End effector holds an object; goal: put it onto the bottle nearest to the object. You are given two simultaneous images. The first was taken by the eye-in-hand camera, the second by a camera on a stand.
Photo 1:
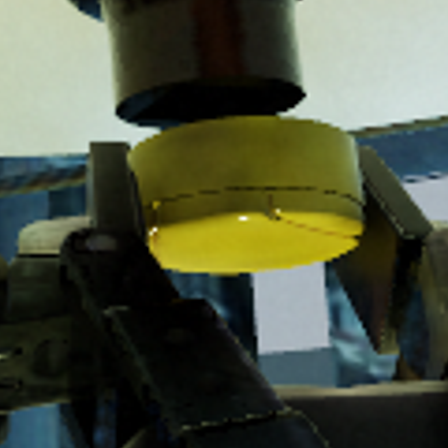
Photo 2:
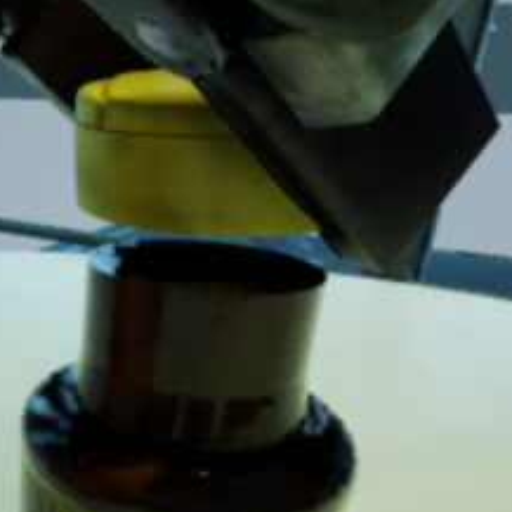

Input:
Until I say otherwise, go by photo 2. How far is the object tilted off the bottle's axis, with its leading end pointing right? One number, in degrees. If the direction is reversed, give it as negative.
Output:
2
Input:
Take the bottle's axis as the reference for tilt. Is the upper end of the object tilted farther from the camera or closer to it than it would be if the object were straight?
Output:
closer
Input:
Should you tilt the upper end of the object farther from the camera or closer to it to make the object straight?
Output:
farther
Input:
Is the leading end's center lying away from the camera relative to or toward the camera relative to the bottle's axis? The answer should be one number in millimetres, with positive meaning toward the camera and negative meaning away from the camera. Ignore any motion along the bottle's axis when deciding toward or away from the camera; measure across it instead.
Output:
-7.6
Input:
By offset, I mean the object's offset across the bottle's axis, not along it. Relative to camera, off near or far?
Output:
Far
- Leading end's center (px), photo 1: (241, 155)
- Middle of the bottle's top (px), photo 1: (210, 105)
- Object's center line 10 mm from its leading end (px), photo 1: (244, 212)
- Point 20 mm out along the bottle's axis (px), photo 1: (221, 224)
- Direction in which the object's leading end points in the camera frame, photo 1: [0.00, -0.96, 0.27]
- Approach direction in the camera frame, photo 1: [-0.05, -0.98, 0.19]
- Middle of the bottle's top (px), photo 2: (202, 262)
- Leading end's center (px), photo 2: (212, 199)
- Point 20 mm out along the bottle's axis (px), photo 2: (222, 108)
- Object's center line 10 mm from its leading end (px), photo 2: (219, 126)
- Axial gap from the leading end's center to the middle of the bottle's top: 7.7 mm
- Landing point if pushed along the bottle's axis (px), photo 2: (205, 251)
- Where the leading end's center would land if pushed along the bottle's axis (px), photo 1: (236, 112)
